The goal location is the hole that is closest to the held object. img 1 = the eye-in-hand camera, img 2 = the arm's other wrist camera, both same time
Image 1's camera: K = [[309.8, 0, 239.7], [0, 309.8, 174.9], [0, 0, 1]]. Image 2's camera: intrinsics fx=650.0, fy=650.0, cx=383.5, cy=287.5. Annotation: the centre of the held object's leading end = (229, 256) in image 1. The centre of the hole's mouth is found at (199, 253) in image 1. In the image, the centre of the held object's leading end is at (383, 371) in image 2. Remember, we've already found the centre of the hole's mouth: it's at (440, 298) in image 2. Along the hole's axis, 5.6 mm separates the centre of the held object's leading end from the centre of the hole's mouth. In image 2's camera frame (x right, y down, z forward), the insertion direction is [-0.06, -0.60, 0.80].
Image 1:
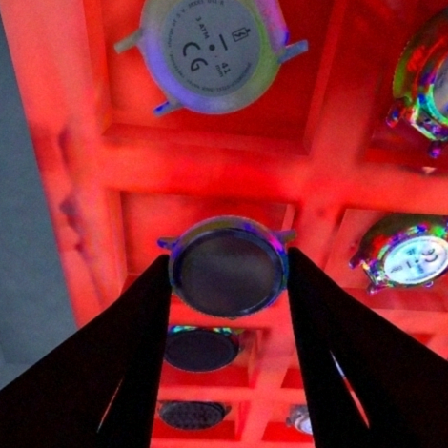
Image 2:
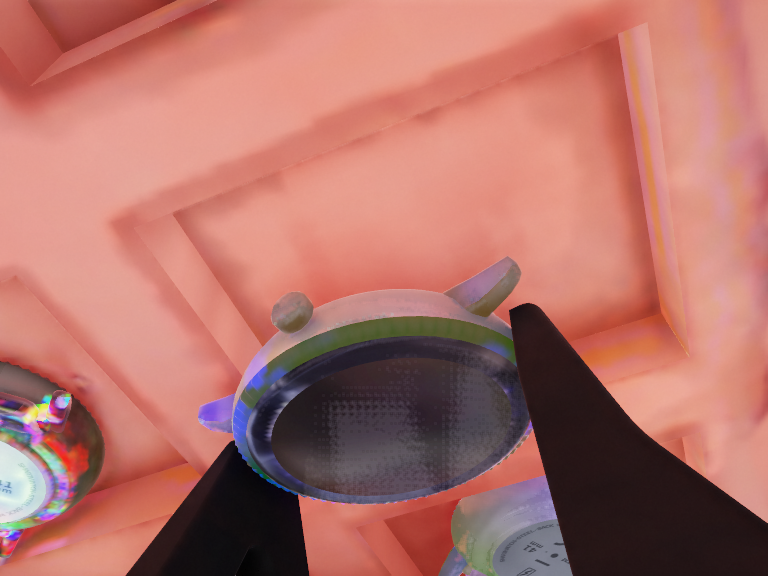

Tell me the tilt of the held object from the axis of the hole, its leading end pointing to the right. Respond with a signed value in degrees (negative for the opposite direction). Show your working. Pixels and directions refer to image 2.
Leading end at (383, 371)
10 mm back along its center line: (392, 428)
If it were straight, that would be at (387, 423)
The difference has a component of 3.4 px to the right
At about 7.32 px/mm, that's 3.4 / 7.32 = 0.5 mm
Its rear end leans asin(0.5 / 10) = 3° that way, so its leading end points to the left
Final answer: -3
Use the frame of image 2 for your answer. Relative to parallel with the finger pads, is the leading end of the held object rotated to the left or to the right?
Left
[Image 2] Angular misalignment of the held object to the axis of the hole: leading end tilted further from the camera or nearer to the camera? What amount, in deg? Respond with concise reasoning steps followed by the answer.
If it were straight, the held object would be seen about 44° from end-on
It's seen about 52° from end-on
Its rear end leans 52 - 44 = 8° further from the camera, so its leading end points nearer to the camera
Final answer: Nearer, 8 degrees
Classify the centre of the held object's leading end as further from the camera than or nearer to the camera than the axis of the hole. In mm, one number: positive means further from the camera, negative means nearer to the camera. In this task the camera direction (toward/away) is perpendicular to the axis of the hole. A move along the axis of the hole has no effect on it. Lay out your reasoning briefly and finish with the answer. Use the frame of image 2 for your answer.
Image 2: leading end at (383, 371), hole at (440, 298)
Image 1: leading end at (229, 256), hole at (199, 253)
Let g be the gap along the axis, d the offset away from image 2's camera, and s the offset to the right in image 2
s ≈ -9.8 mm
In image 2 it looks 8.9 mm out along the axis: 0.63 g + 0.78 d + 0.06 s = 8.9
In image 1 it looks -0.1 mm out along the axis: 0.71 g - 0.69 d - 0.14 s = -0.1
Solving: g = 5.5 mm, d = 7.8 mm
Final answer: 7.8
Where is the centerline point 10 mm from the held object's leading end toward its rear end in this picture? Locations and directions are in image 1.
(228, 274)
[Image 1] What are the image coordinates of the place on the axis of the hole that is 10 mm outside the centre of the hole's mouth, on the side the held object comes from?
(197, 273)
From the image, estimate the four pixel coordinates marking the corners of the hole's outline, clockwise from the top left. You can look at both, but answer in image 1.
(105, 188), (297, 203), (272, 304), (119, 295)
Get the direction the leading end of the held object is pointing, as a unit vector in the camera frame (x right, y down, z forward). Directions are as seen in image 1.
[-0.02, -0.38, 0.92]
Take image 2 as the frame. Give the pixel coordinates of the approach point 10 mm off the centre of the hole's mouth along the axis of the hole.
(450, 343)
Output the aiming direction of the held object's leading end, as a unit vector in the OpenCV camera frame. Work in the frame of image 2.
[-0.12, -0.69, 0.71]
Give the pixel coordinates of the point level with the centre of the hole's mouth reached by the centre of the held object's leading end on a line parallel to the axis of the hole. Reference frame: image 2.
(381, 345)
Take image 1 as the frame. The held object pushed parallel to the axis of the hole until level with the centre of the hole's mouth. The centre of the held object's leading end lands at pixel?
(229, 246)
